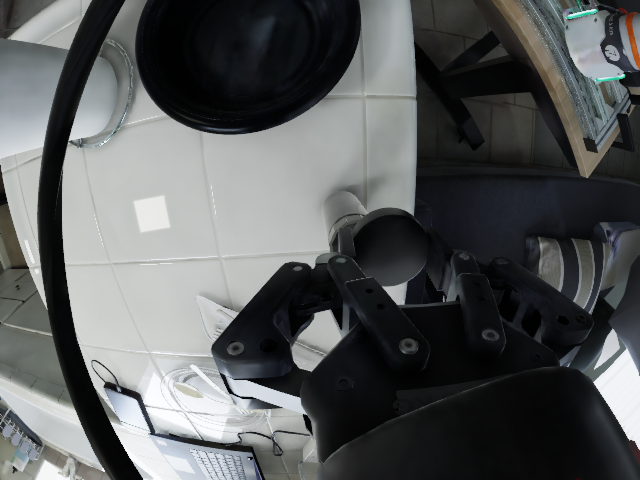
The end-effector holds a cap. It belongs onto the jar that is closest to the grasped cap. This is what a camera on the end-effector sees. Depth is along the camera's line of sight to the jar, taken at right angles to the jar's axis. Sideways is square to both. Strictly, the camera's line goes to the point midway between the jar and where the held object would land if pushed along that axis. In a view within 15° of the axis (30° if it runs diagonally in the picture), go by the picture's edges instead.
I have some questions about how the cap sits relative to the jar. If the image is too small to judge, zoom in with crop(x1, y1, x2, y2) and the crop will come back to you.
crop(300, 160, 440, 300)
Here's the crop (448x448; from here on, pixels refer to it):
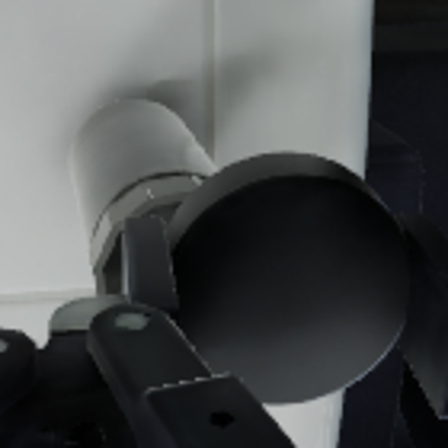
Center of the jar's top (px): x=184, y=276
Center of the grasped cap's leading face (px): x=279, y=267
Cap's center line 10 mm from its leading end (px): x=288, y=292
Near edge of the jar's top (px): x=140, y=202
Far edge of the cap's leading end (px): x=324, y=357
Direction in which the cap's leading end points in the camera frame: [0.04, -0.44, 0.90]
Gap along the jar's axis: 28.5 mm
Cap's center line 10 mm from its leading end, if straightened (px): x=294, y=290
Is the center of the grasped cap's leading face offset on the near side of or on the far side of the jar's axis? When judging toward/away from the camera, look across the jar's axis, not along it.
Near side
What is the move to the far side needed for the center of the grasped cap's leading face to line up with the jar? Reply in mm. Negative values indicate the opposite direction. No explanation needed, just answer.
6.4
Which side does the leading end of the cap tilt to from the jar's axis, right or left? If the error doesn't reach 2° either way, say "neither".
Right
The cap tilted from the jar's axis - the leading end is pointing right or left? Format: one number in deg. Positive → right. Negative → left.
6.5
